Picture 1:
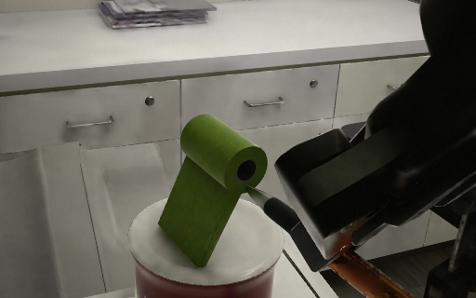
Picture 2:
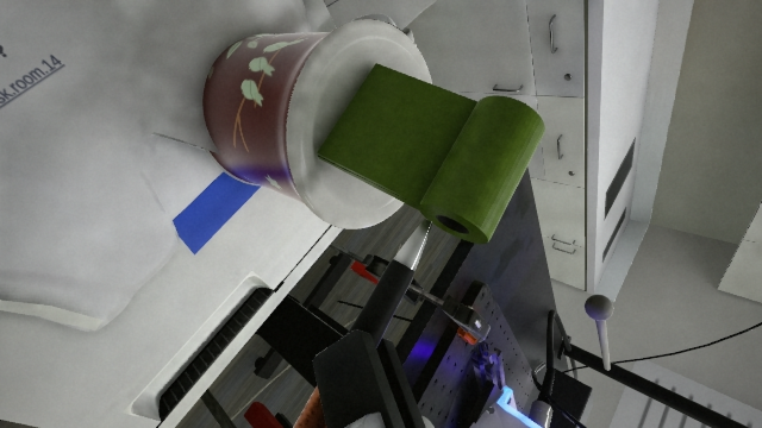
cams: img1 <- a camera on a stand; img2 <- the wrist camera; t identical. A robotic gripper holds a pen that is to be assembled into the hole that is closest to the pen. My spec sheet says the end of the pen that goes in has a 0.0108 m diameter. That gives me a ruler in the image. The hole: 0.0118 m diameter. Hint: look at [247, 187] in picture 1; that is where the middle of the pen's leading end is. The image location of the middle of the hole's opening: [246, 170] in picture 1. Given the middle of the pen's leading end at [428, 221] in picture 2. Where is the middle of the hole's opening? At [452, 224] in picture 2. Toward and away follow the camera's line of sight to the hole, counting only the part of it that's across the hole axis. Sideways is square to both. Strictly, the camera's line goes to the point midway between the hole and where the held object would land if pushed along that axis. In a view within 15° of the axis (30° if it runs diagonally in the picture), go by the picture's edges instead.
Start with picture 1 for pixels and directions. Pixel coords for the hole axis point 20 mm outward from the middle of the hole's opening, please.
[269, 187]

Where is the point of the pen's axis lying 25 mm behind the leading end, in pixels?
[278, 211]

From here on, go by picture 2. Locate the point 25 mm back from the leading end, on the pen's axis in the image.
[395, 279]

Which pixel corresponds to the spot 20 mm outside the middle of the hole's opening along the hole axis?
[425, 273]

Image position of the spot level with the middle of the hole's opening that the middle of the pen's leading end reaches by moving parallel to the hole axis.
[430, 217]

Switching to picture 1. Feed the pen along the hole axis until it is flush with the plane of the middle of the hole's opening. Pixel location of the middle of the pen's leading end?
[245, 186]

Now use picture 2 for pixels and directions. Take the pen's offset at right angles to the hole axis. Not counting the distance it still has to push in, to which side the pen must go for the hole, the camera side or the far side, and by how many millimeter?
To the camera side, 5.3 mm.

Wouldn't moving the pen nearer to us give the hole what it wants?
Yes

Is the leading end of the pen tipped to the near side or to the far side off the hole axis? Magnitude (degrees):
4° to the near side

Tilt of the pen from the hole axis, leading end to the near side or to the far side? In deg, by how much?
4° to the near side

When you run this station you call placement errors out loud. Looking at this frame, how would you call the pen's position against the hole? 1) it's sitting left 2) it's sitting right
1

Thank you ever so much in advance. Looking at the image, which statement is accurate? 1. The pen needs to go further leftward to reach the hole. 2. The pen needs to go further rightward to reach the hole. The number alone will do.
2

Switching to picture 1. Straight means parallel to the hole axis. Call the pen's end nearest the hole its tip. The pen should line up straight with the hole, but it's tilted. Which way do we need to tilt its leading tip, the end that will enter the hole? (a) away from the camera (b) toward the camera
a

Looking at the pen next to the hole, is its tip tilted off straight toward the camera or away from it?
Its tip is tilted off toward the camera.
